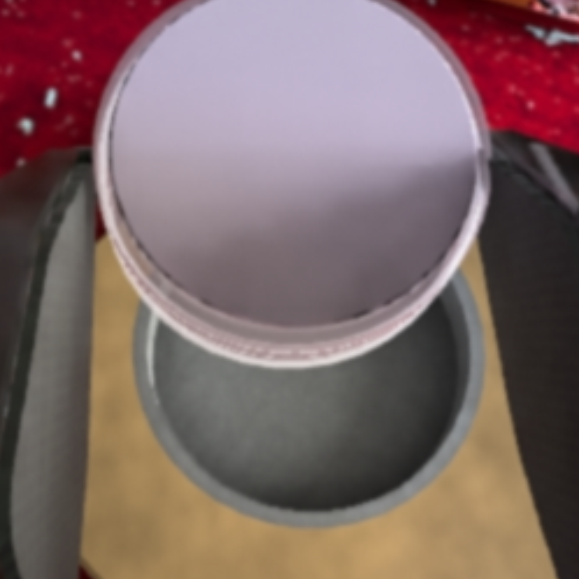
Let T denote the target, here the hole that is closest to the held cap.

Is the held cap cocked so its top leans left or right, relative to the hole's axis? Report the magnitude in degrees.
right, 1°

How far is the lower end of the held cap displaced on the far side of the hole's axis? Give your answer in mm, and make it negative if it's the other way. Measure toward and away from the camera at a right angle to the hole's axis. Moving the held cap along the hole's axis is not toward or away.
8.5

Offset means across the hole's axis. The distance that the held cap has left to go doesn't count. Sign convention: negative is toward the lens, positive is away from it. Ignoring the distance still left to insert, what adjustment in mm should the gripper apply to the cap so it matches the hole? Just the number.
-8.5

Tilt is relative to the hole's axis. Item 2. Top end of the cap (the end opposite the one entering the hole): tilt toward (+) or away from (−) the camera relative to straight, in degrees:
3°

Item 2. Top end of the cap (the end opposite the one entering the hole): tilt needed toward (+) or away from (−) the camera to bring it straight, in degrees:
-3°
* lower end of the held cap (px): [285, 189]
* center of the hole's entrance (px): [309, 343]
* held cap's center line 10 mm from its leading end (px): [291, 156]
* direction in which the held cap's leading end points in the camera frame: [-0.04, 0.34, 0.94]
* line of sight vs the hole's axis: 15°

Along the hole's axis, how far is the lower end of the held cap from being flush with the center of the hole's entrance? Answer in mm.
Hard to tell from nearly end-on: probably 19 to 33 mm. A look from the side would settle it.
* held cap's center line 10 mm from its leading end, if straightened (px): [290, 151]
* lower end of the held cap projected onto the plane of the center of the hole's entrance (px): [276, 271]
